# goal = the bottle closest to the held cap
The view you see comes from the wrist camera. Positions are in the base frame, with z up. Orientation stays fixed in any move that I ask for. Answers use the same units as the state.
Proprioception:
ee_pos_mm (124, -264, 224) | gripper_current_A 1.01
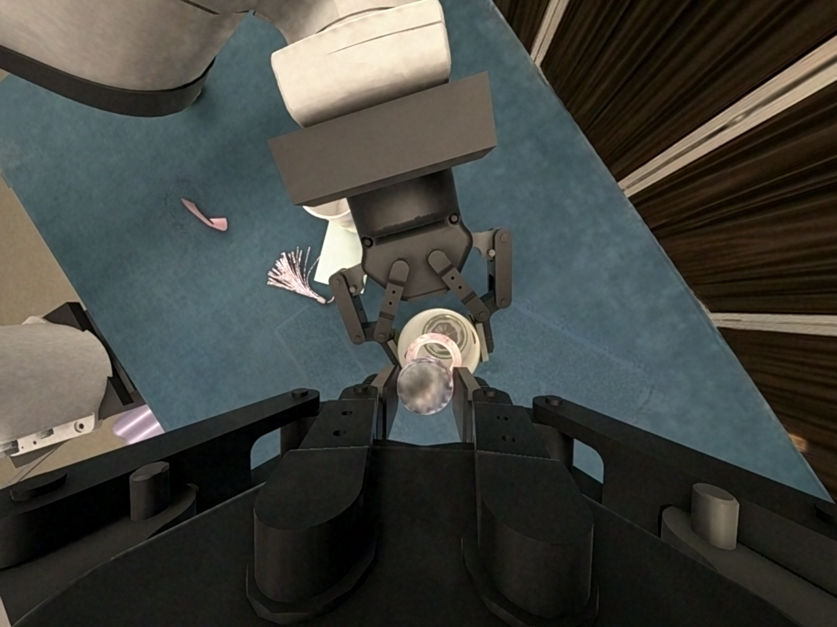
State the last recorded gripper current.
1.01 A
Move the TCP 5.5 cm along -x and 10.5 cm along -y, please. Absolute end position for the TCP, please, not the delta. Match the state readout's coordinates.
(69, -369, 224)
